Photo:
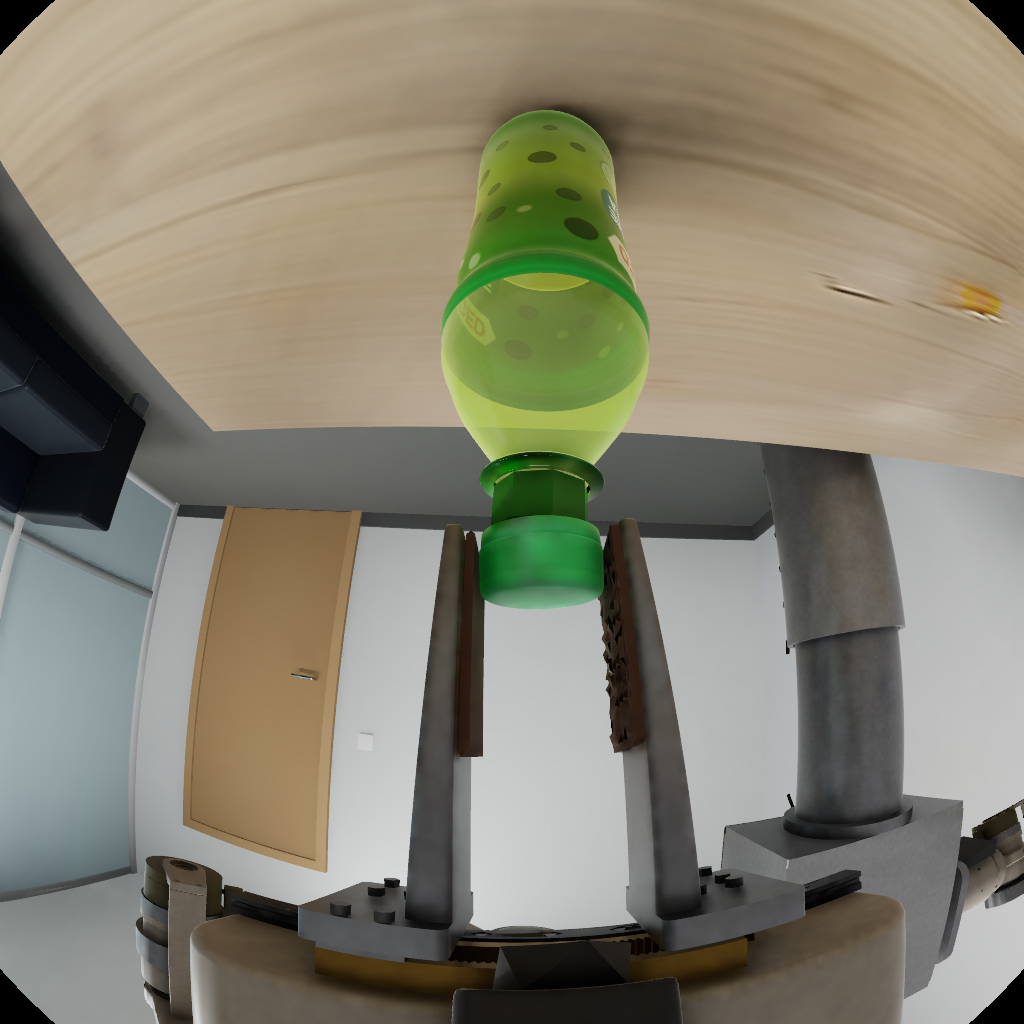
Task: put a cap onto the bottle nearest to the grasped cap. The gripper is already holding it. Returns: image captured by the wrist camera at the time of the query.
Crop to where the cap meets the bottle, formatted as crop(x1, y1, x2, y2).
crop(450, 470, 640, 660)
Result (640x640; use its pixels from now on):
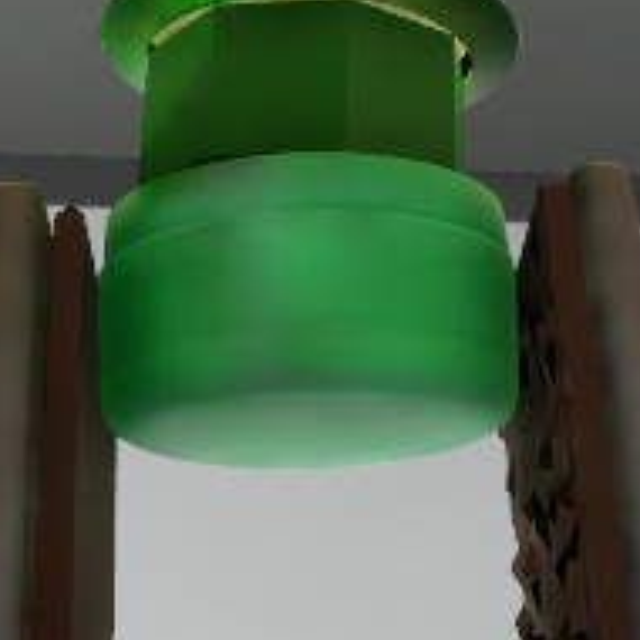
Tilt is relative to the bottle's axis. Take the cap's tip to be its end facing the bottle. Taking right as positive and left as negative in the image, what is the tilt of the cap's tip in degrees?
-4°
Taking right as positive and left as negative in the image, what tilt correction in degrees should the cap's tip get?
4°
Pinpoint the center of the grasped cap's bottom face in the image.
(304, 228)
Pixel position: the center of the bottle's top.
(305, 212)
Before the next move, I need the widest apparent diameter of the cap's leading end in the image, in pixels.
400 px
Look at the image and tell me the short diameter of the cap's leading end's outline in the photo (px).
137 px
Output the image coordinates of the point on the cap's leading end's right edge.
(503, 223)
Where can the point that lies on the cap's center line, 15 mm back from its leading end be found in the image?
(310, 429)
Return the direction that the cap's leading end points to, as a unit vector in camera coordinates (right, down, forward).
[-0.01, -0.92, 0.39]
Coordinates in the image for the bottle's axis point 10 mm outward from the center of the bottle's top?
(300, 343)
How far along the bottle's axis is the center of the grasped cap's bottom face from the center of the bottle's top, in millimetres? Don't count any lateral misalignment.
1.4 mm
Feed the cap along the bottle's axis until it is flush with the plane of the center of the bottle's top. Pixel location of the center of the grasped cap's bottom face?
(305, 210)
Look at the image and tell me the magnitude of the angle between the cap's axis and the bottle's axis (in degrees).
4°
